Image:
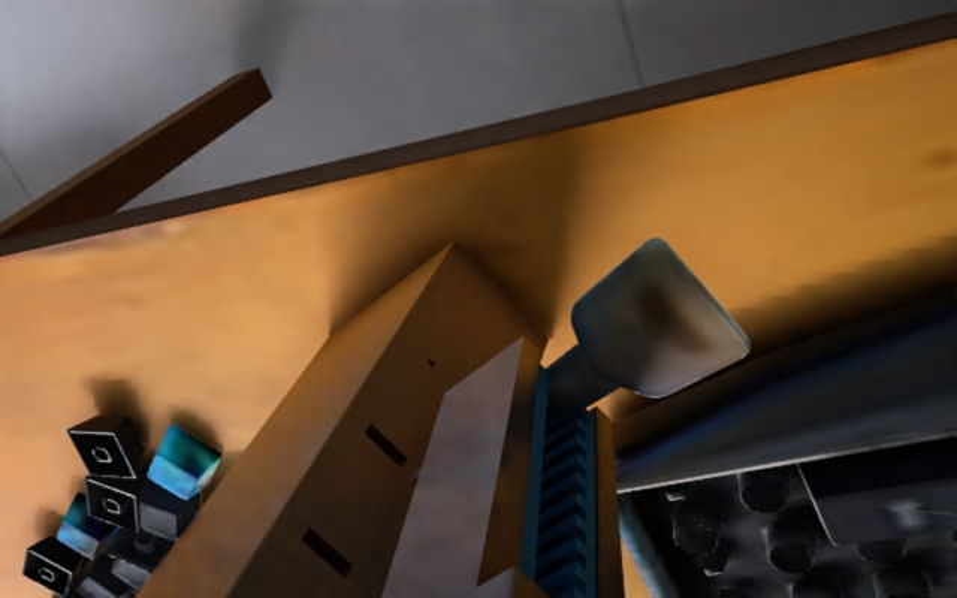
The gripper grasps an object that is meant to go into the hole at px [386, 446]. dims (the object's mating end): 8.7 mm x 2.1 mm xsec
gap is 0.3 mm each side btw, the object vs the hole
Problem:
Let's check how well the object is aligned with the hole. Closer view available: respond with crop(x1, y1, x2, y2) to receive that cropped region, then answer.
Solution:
crop(260, 328, 530, 598)
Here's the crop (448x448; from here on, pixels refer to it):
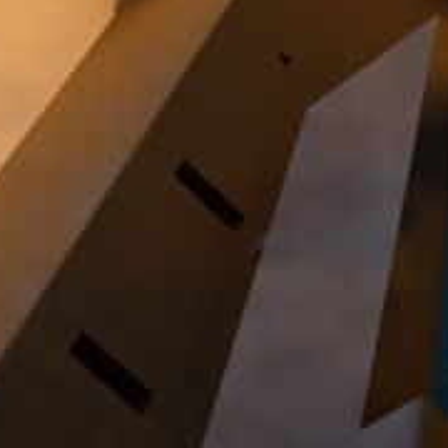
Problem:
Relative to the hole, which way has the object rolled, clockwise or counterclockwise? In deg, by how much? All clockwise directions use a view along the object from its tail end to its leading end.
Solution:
counterclockwise, 5°
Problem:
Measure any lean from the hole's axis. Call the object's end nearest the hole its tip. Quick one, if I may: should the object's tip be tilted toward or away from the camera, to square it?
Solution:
Away
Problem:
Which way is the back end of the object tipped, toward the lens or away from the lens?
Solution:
Away from the lens
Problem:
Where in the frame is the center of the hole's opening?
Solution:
[210, 196]
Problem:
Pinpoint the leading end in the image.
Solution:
[269, 265]
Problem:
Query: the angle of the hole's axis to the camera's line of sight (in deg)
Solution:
47°
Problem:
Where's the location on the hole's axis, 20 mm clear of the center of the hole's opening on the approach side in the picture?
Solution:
[339, 116]
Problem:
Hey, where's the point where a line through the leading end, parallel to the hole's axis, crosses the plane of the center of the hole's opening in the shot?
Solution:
[244, 279]
